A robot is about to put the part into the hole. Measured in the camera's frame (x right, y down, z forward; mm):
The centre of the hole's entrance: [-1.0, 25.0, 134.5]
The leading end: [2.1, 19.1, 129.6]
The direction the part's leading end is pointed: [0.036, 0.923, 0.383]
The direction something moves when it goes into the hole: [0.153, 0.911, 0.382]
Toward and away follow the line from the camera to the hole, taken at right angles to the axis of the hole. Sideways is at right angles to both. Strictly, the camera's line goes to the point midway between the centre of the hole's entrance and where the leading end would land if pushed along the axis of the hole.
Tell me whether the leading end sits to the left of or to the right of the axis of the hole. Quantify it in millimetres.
4 mm right
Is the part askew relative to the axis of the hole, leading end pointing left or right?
left
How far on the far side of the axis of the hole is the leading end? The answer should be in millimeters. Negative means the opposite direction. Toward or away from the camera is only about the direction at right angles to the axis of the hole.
-3
